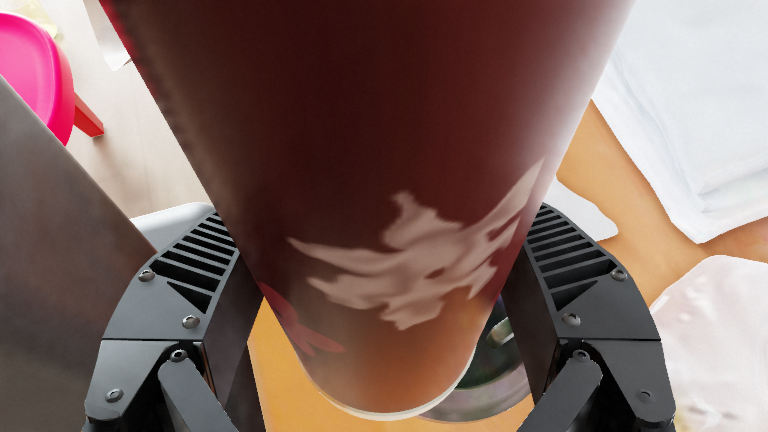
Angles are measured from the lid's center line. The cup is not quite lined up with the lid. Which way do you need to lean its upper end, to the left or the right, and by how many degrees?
To the right, 3°

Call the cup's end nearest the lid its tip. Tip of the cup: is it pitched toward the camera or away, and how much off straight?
Toward, 8°

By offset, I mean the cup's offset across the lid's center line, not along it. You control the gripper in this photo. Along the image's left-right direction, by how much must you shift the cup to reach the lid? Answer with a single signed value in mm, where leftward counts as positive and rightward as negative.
-22.8 mm

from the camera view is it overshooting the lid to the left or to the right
to the left

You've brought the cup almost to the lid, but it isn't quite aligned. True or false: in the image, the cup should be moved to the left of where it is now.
False

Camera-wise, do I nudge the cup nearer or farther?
farther

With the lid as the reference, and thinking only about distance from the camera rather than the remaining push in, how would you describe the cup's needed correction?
Further from the camera
